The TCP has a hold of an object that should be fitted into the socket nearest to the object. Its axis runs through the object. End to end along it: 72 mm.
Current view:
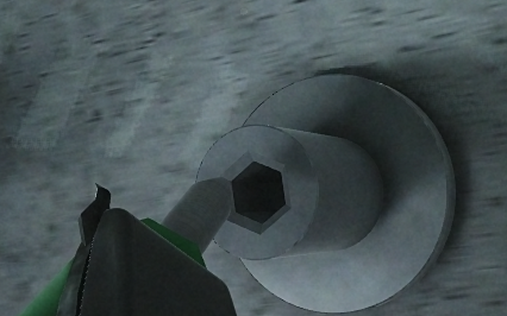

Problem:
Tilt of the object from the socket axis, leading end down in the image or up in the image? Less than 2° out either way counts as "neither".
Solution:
Up

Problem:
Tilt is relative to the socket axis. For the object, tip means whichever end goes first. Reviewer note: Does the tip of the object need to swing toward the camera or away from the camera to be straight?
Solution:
The tip needs to swing 10.1° toward the camera.

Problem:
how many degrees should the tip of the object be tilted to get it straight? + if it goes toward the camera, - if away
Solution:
+10.1°

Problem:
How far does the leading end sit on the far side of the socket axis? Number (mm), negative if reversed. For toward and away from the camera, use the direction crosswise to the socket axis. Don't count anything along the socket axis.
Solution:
-0.2

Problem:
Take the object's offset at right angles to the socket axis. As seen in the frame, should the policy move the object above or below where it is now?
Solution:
Below

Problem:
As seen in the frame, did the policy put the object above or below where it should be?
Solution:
Above

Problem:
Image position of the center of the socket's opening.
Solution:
(254, 192)

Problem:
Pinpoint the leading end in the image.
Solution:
(221, 185)

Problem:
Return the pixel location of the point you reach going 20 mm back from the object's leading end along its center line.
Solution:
(179, 240)

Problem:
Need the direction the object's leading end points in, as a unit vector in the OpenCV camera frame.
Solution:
[0.27, -0.37, 0.89]

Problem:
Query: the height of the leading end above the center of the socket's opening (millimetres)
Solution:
12.4 mm

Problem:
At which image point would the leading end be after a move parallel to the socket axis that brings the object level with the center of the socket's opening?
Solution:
(255, 187)

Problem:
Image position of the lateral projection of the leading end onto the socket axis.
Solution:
(219, 191)
